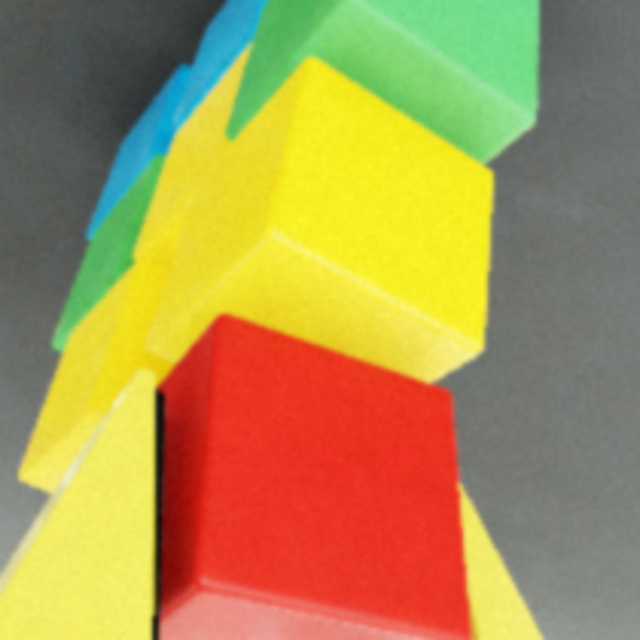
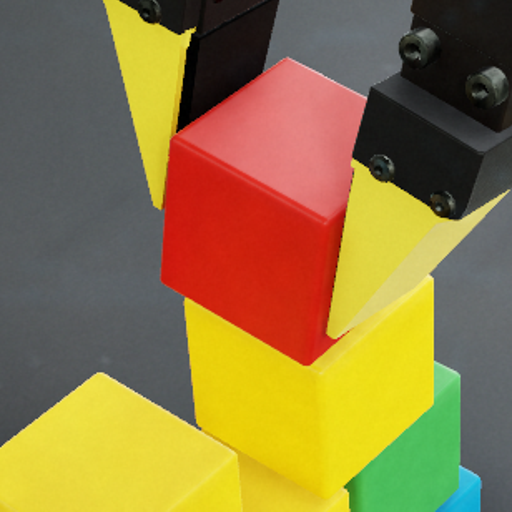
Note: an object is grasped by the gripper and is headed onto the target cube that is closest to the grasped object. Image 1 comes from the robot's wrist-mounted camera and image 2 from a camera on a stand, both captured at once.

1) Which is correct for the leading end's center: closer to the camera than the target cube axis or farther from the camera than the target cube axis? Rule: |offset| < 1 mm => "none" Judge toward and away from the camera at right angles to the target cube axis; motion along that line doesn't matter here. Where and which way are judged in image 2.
Closer
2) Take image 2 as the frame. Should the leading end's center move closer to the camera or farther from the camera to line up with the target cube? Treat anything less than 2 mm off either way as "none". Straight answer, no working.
Farther
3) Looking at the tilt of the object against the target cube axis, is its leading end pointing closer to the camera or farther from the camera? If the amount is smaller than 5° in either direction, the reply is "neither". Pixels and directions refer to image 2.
neither
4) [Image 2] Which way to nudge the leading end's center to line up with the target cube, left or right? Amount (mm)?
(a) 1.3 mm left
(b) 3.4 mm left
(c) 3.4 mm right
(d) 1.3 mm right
c
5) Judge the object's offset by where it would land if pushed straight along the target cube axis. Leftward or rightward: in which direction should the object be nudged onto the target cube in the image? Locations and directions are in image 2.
Rightward
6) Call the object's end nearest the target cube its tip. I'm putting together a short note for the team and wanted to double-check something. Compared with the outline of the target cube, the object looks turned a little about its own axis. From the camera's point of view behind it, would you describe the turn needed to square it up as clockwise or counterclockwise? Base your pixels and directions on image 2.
Clockwise
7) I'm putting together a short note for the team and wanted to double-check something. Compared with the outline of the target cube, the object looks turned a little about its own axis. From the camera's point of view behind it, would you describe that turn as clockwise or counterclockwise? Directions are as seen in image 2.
Counterclockwise
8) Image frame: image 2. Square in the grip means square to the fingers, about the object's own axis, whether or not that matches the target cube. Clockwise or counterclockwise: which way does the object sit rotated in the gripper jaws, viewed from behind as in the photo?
Counterclockwise
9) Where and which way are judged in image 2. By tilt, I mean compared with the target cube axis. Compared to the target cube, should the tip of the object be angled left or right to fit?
Right.
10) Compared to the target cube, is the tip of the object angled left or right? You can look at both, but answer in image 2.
Left.
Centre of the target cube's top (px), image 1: [307, 352]
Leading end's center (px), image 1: [279, 410]
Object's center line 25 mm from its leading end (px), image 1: [270, 617]
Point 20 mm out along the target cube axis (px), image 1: [278, 506]
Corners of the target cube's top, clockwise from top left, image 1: [140, 351], [265, 231], [489, 354], [339, 444]
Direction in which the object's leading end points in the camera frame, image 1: [0.00, -0.79, 0.62]
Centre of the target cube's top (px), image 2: [309, 286]
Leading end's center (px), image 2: [288, 280]
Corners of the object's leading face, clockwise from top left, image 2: [156, 283], [270, 196], [416, 276], [307, 372]
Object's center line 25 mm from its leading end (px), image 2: [302, 159]
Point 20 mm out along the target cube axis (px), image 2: [304, 191]
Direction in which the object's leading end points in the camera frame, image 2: [-0.11, 0.76, 0.64]
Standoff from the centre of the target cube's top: 5.5 mm
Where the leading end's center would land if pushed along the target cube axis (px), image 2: [289, 305]
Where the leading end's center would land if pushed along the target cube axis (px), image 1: [286, 372]
